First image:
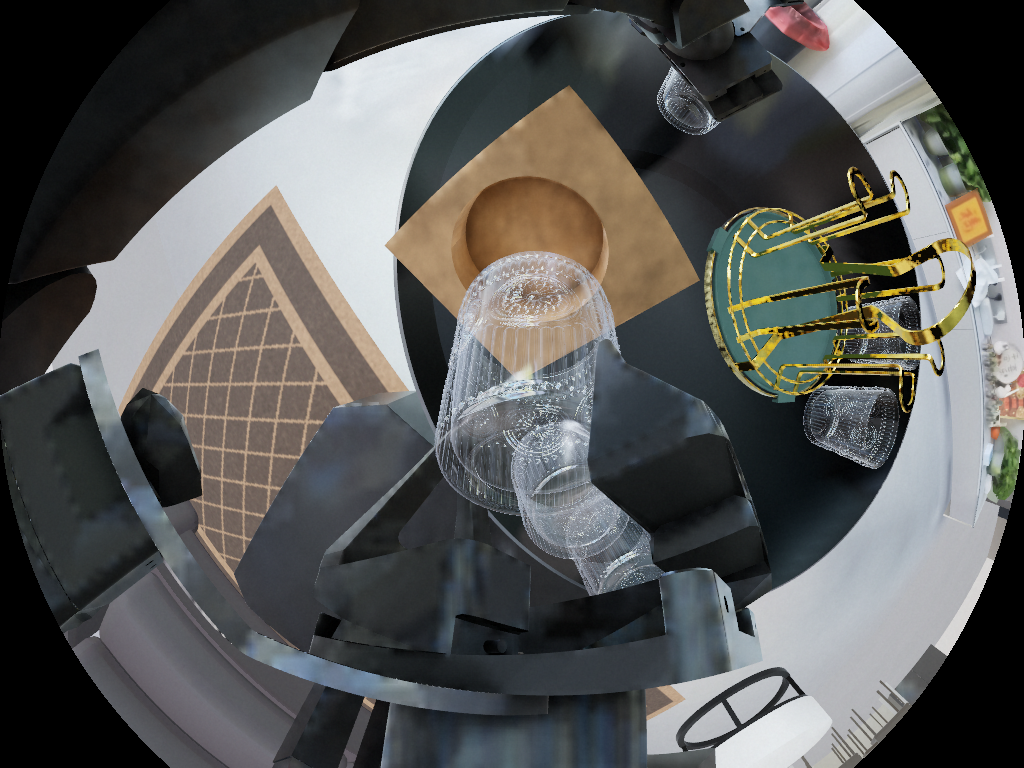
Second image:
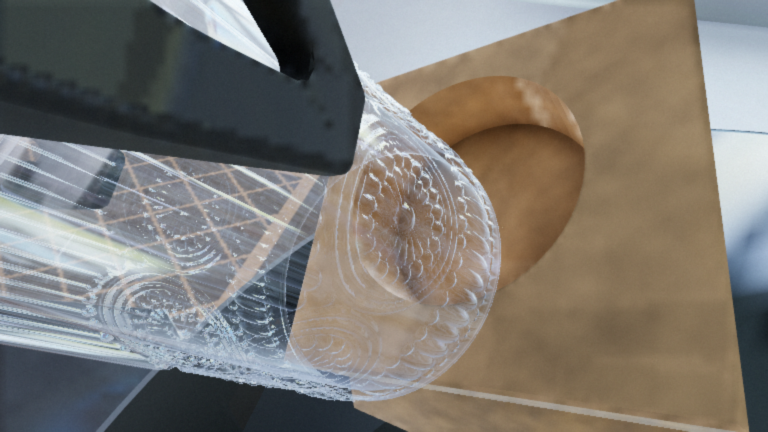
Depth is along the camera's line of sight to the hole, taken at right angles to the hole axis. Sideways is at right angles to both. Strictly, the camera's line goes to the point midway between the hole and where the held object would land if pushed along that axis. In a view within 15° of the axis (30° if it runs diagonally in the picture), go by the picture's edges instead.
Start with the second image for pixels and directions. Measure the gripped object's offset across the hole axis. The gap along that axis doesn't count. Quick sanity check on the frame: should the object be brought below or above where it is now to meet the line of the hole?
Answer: Above

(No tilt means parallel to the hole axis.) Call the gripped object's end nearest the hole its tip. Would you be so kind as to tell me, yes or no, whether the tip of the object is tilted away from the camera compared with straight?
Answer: Yes

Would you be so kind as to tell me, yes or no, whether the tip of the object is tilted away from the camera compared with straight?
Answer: Yes
